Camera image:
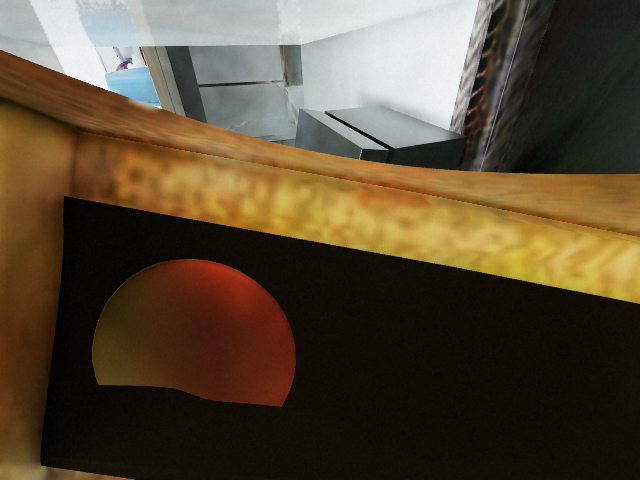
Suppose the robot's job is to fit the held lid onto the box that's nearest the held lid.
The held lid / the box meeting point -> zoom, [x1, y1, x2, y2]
[200, 20, 500, 320]
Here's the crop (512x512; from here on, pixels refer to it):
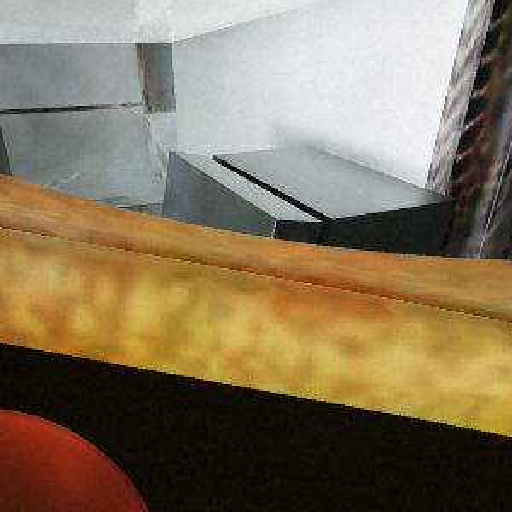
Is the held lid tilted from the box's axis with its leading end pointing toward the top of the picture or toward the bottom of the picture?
down
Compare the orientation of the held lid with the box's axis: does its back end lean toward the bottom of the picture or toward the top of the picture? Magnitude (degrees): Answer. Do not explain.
9 deg up
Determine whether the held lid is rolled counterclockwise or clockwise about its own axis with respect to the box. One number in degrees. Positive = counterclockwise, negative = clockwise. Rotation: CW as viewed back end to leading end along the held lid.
0
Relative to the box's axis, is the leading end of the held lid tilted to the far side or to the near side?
far side
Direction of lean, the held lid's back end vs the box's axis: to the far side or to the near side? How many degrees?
6 deg to the near side
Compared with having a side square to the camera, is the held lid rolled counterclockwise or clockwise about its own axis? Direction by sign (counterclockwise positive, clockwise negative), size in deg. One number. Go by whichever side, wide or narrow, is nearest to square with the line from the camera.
-27
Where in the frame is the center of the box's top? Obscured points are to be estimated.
[252, 288]
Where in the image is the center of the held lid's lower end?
[227, 290]
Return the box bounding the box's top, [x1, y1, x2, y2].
[209, 153, 334, 427]
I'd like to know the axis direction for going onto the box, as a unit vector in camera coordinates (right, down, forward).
[0.92, -0.25, 0.31]
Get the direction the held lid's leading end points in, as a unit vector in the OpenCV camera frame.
[0.89, -0.11, 0.44]
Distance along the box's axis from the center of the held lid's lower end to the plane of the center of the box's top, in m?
0.013 m
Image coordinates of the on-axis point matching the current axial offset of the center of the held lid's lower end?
[228, 293]
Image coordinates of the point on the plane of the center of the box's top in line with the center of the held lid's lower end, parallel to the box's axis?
[251, 285]
